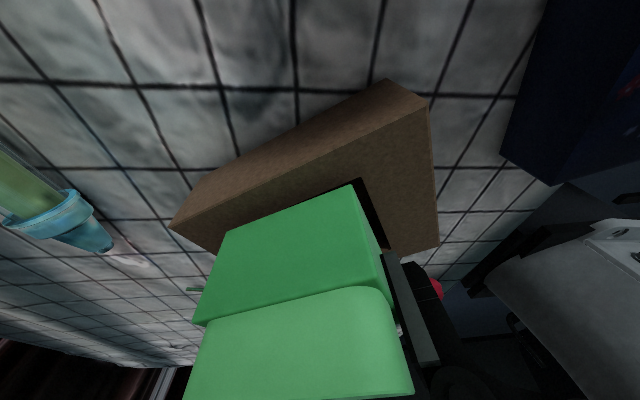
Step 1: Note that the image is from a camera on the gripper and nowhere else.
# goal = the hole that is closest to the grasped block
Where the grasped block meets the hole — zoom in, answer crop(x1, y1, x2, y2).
crop(90, 30, 460, 400)
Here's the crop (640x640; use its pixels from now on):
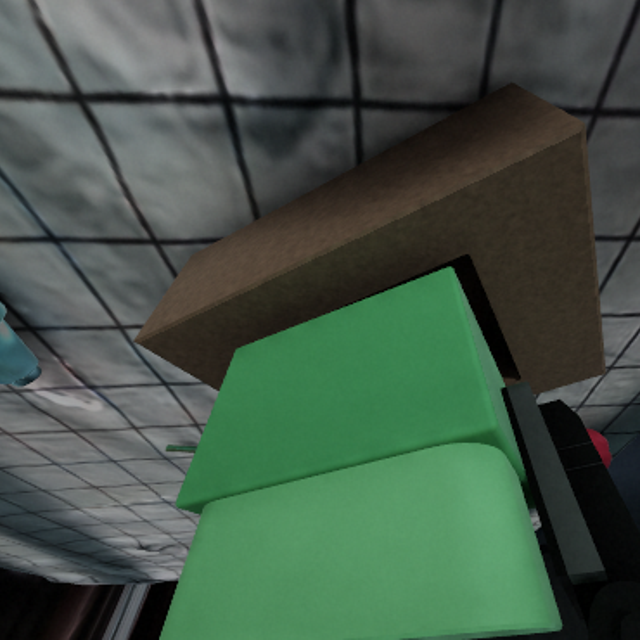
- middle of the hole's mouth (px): [406, 362]
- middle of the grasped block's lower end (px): [387, 373]
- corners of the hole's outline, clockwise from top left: [260, 341], [468, 252], [521, 379], [369, 427]
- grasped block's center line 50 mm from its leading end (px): [395, 592]
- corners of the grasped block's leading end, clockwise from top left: [234, 348], [451, 264], [509, 394], [351, 436]
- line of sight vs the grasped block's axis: 56 degrees
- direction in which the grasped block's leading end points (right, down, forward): [-0.05, -0.67, 0.74]
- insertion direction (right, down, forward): [-0.07, -0.67, 0.74]
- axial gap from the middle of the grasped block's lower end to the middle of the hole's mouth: 9.0 mm
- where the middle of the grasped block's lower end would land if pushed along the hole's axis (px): [386, 350]
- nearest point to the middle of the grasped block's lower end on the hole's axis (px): [408, 385]

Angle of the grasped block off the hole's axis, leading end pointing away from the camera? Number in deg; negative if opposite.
0

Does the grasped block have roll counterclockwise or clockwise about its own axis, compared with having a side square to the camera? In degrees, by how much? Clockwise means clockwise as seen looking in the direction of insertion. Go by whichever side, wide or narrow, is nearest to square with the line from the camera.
counterclockwise, 25 degrees

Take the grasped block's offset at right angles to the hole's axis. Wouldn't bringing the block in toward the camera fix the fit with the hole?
No

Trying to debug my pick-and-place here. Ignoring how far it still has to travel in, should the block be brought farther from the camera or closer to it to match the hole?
Farther

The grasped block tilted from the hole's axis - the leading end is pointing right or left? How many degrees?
right, 1 degree

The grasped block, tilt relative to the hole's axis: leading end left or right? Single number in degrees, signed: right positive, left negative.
1
